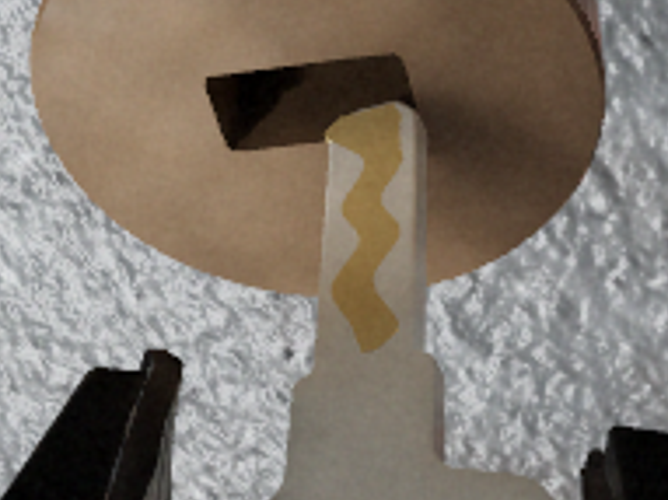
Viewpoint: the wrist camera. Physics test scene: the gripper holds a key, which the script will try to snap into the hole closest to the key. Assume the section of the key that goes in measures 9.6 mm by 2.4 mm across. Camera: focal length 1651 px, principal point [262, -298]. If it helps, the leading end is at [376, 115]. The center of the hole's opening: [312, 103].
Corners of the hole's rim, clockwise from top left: [201, 76], [401, 51], [423, 130], [228, 153]
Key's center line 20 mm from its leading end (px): [366, 340]
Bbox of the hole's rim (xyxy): [201, 51, 423, 153]
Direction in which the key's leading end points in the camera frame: [0.09, -0.50, 0.86]
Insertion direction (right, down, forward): [0.10, -0.51, 0.86]
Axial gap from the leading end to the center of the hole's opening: 1 mm
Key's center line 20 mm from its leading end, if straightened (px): [363, 340]
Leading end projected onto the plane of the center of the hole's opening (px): [376, 106]
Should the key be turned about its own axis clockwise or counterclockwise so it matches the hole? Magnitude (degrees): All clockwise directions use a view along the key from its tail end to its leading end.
9.6° clockwise
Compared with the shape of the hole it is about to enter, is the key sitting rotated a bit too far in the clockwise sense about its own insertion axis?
No
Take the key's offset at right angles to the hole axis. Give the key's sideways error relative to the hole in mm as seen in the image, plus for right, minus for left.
+5 mm
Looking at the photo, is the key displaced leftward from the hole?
No
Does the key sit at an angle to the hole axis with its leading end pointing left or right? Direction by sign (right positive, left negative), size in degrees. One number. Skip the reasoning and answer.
-0.4
